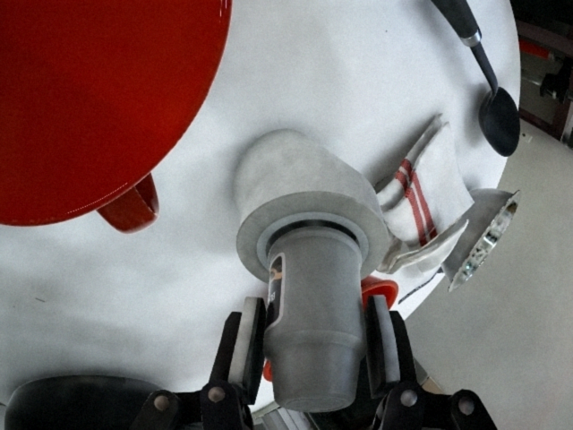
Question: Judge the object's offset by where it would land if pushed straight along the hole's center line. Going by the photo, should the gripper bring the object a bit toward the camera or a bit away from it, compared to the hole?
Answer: A bit toward the camera, 2.6 mm.

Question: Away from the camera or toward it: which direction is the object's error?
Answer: Away from the camera.

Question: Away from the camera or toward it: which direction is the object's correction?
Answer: Toward the camera.

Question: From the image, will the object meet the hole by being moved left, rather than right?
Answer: Yes

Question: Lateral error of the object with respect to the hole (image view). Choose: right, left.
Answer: Right

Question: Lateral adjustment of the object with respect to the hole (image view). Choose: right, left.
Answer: Left

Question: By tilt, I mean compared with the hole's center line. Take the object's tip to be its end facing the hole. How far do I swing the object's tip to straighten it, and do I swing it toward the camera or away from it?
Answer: 6.0°, toward the camera

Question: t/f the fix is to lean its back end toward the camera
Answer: false
